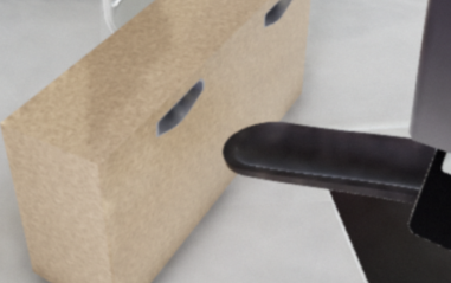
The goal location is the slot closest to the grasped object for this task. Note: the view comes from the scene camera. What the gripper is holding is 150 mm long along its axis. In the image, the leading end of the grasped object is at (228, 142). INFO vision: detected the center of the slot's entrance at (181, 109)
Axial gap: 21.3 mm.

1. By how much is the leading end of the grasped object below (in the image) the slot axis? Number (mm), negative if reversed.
5.0

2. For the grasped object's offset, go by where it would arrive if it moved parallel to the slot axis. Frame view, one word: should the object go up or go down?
up

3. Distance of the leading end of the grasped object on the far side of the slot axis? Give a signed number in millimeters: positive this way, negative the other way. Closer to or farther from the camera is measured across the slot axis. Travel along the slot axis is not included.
-8.6

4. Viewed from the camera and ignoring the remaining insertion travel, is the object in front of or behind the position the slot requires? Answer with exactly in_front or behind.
in_front

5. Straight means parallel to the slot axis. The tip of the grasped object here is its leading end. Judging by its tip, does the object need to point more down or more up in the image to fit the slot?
up

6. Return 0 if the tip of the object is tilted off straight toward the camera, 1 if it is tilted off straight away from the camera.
1

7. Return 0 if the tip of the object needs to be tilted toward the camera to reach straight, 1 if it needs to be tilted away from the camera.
0

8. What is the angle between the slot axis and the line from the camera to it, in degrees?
66°

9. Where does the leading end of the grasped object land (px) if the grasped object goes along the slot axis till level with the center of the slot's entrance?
(165, 120)
